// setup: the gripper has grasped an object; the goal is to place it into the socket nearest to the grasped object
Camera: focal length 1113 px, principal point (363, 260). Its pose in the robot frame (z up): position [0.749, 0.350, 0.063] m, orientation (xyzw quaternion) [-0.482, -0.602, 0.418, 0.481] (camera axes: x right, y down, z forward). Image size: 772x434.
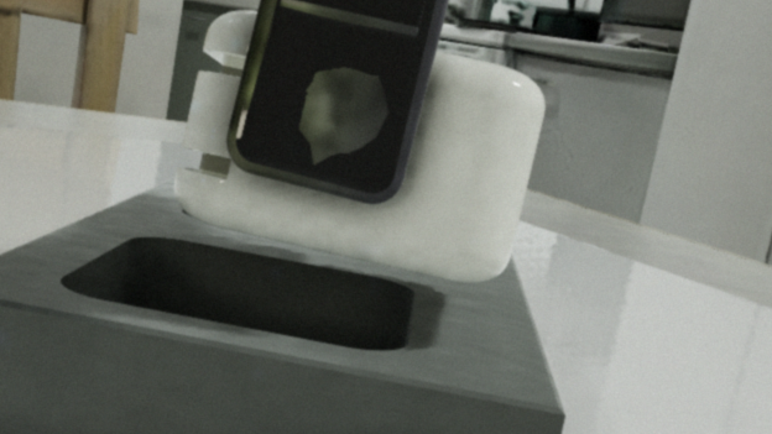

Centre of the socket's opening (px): (255, 286)
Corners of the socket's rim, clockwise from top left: (42, 288), (141, 232), (417, 284), (407, 358)
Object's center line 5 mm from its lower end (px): (347, 213)
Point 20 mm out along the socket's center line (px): (277, 150)
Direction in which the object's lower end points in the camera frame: [-0.22, 0.97, 0.07]
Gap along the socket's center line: 7.5 mm
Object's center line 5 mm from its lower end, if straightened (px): (346, 213)
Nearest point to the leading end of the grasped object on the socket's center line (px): (263, 236)
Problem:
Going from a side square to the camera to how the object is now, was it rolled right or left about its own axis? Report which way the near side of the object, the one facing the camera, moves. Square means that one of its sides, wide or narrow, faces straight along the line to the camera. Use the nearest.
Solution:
Left
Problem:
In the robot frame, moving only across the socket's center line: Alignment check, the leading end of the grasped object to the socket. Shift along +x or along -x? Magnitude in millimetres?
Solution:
+x, 2.4 mm
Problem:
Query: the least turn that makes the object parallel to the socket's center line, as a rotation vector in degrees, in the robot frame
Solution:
[2, 7, 0]
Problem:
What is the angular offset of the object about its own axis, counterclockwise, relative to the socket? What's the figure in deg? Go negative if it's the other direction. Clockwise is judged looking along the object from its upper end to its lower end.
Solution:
+1.1
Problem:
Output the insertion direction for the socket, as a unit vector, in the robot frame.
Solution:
[0.00, 0.00, -1.00]
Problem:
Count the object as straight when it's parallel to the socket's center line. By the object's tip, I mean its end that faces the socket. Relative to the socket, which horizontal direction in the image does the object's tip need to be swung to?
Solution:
Right
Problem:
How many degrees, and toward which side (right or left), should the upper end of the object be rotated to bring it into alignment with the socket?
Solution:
3.0° to the left
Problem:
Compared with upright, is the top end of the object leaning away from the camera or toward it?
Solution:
away
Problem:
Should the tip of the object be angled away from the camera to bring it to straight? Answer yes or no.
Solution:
yes
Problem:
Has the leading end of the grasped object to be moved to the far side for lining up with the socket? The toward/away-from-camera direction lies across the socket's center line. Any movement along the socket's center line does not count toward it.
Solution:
No
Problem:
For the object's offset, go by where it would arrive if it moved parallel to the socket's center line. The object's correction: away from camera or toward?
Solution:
Toward the camera.
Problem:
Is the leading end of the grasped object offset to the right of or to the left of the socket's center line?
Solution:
Right
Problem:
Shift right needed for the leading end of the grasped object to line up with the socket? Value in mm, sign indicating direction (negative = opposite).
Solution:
-11.1
